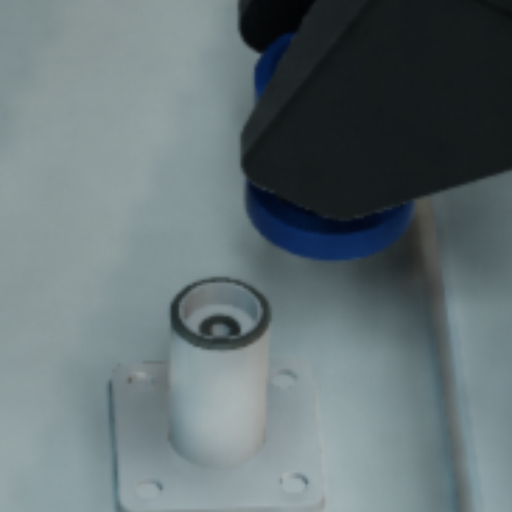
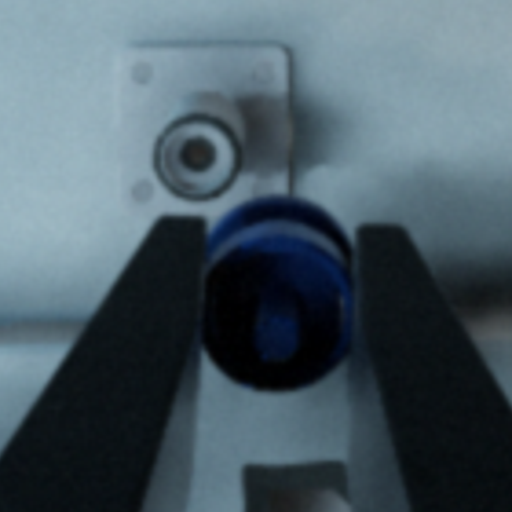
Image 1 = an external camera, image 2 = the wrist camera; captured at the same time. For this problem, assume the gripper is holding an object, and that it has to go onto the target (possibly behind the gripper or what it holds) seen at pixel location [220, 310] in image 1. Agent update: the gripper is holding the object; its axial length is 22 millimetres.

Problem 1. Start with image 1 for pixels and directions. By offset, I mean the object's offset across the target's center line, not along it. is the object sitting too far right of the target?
yes
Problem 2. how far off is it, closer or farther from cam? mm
farther, 8.4 mm
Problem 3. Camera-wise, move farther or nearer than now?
Nearer
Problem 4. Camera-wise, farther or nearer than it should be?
Farther
